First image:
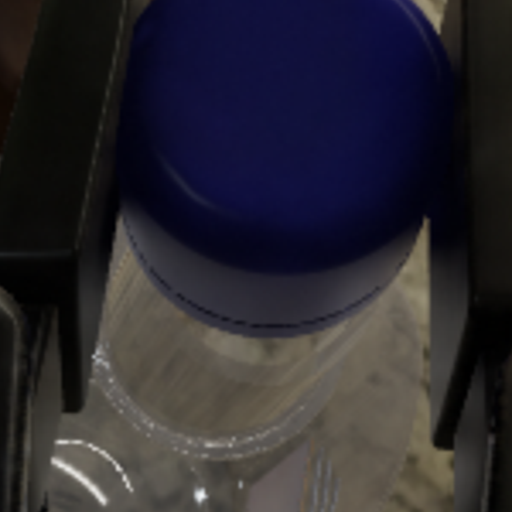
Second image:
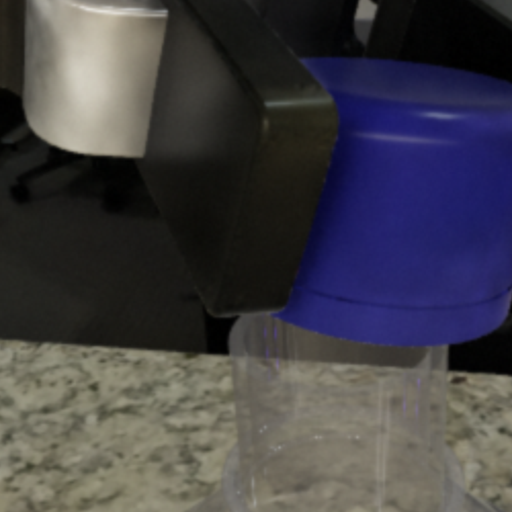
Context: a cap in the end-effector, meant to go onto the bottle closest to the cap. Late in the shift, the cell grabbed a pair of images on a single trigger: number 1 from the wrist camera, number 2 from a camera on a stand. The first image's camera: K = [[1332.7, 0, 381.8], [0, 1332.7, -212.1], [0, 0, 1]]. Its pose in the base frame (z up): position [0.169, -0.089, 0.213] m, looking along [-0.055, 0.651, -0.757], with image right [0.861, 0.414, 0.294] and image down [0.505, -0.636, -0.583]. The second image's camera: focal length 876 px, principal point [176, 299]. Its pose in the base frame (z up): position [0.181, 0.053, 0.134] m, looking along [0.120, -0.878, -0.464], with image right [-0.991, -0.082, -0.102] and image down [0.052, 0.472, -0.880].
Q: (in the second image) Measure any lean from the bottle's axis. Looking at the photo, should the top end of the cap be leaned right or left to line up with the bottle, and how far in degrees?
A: Left, 9°
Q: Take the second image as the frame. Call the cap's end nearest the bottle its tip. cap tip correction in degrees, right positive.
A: 9
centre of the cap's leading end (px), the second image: [364, 284]
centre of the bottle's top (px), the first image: [265, 251]
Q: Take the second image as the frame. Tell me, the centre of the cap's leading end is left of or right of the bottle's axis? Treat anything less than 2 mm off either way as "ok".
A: right
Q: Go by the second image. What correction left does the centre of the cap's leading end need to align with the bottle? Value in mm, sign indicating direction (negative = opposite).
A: 3.2
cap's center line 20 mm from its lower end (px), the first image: [286, 92]
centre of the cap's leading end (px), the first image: [274, 180]
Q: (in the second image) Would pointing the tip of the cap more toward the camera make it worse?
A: Yes
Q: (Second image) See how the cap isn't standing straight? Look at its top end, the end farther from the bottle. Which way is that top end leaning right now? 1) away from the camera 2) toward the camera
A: 1
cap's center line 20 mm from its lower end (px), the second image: [395, 100]
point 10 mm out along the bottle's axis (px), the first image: [289, 217]
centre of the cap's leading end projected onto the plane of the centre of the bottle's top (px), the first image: [255, 209]
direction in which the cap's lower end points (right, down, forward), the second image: [-0.07, 0.91, 0.41]
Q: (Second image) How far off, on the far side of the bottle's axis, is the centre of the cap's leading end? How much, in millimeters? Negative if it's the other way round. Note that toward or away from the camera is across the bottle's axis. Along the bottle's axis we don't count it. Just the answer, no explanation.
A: -2.9
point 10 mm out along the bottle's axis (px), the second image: [334, 258]
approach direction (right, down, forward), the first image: [-0.29, 0.58, 0.76]
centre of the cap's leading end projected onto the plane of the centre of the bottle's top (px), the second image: [364, 348]
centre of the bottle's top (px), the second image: [336, 335]
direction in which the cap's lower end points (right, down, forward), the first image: [-0.12, 0.61, 0.78]
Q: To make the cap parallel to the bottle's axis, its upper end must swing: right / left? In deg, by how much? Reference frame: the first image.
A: right, 10°
